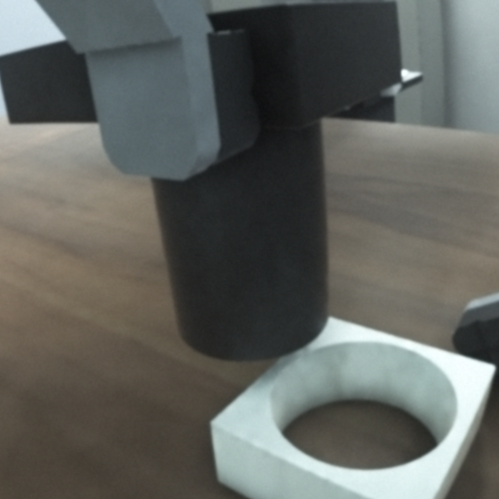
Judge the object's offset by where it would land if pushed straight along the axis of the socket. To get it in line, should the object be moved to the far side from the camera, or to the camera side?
To the camera side, 18 mm.
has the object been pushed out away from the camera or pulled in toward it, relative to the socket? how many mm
pushed out away from the camera, 18 mm
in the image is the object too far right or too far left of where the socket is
too far left
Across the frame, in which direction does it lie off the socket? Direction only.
left
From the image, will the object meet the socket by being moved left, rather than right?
No
